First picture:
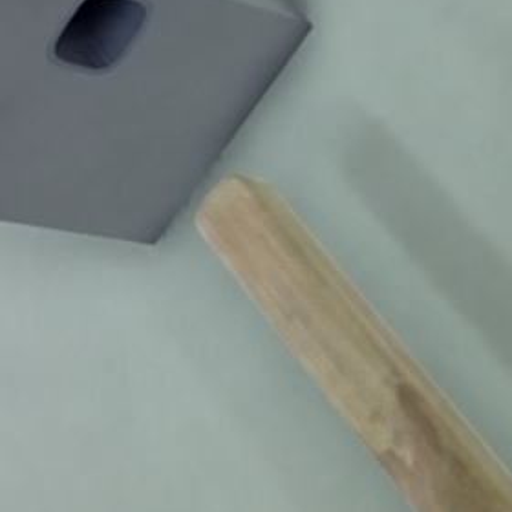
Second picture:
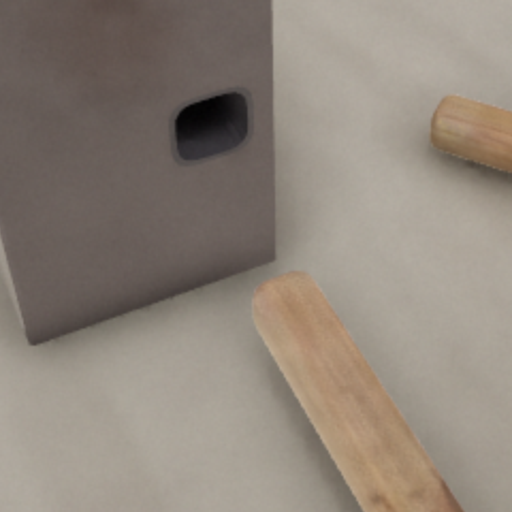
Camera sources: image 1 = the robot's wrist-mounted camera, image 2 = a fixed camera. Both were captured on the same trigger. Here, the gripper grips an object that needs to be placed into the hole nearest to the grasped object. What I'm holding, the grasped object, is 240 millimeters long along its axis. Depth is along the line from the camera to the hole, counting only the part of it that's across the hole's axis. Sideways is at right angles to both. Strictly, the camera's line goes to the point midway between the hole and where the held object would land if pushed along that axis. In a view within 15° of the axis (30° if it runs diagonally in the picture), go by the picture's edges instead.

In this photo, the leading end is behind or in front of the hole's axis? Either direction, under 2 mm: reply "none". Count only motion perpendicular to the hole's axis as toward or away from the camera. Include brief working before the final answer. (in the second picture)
The second picture: leading end at (277,291), hole at (212,127)
The first picture: leading end at (225,196), hole at (100,31)
Let g be the gap along the axis, d the offset away from the second picture's camera, and s the offset to the right in the second picture
s ≈ -3.5 mm
In the second picture it looks 19.1 mm out along the axis: 0.72 g + 0.69 d + 0.01 s = 19.1
In the first picture it looks -0.1 mm across the axis (right is positive): 0.72 d + 0.69 s = -0.1
Solving: g = 23.5 mm, d = 3.2 mm
=> behind

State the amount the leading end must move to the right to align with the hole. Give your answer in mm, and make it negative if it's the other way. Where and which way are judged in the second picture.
+3.5
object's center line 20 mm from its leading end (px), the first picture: (335,333)
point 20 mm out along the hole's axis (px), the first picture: (192,151)
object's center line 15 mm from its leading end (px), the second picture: (339,392)
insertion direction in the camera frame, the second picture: [-0.46, -0.67, 0.58]
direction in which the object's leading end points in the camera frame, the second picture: [-0.47, -0.67, 0.57]
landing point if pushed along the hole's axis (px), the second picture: (197,157)
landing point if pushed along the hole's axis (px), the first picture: (118,55)
